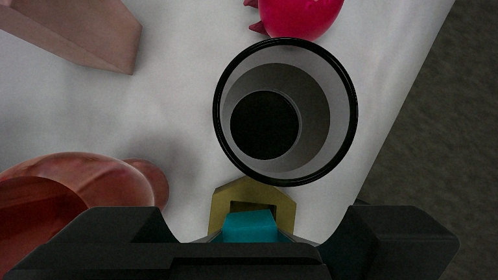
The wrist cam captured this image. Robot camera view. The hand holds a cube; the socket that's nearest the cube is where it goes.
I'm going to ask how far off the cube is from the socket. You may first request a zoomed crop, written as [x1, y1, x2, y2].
[190, 160, 300, 270]
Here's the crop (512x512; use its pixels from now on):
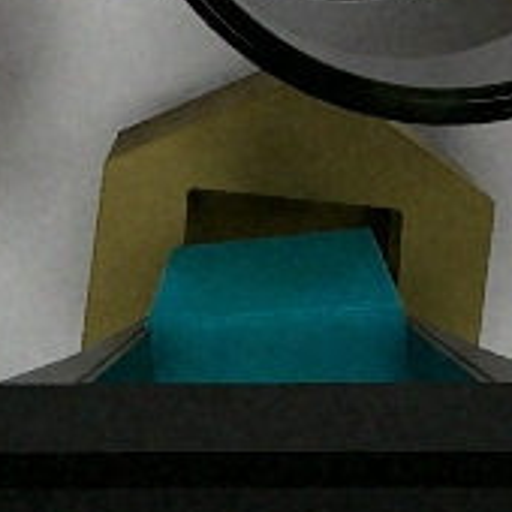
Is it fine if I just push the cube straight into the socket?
No. Swing the cube's back end 4 degrees further from the camera, pivoting on its leading end. Roll it 12 degrees clockwise, as seen from its back end. Move the cube 2.3 mm to the right and 4.5 mm nearer to the camera. Then push it straight in.
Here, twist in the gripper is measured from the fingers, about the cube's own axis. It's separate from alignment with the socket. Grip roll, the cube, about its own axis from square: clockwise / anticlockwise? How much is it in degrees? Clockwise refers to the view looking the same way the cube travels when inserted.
5 degrees anticlockwise
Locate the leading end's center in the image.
(283, 328)
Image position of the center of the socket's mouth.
(289, 298)
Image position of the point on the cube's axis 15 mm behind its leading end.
(287, 363)
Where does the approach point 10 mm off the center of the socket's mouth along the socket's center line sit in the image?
(293, 322)
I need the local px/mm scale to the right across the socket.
4.5
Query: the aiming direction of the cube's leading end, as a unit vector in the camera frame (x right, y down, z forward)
[-0.04, 0.08, 1.00]
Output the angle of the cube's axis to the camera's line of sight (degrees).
24
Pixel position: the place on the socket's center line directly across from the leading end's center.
(290, 306)
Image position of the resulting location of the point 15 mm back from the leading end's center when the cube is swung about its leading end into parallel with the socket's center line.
(288, 368)
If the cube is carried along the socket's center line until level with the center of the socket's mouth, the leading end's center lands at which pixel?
(282, 320)
